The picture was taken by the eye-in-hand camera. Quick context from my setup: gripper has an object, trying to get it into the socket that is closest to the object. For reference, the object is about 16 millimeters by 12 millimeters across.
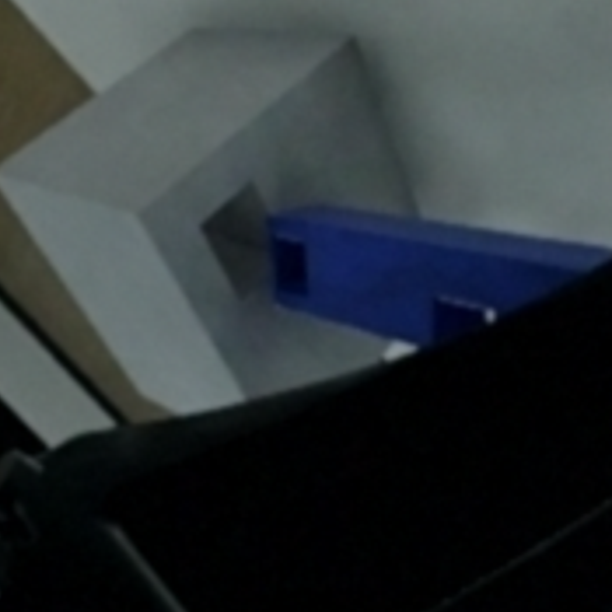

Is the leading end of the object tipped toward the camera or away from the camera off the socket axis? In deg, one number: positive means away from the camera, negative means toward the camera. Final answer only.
6.3
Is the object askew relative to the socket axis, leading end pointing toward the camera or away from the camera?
Away
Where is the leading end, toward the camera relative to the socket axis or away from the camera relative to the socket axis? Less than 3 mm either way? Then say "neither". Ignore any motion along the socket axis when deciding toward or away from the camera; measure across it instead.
Away
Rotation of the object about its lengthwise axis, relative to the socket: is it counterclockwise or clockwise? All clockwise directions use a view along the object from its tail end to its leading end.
Clockwise
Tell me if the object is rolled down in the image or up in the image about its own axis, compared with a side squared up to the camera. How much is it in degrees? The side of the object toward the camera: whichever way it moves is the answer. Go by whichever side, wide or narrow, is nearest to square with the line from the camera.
Down, 21.3 deg
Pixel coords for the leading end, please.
(297, 253)
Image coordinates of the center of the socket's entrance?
(246, 241)
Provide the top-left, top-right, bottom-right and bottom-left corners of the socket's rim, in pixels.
(198, 226), (252, 178), (289, 255), (240, 302)
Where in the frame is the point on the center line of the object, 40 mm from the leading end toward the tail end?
(468, 291)
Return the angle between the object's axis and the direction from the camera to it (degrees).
38.1 deg
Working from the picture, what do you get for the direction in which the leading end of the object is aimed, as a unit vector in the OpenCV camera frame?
[-0.65, -0.14, 0.75]
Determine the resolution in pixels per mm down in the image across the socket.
5.9
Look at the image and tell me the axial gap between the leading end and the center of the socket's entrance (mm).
3.8 mm
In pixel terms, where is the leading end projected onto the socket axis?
(260, 245)
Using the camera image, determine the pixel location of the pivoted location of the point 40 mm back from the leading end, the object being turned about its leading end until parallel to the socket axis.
(483, 305)
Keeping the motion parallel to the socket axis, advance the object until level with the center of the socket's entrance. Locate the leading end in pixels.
(282, 249)
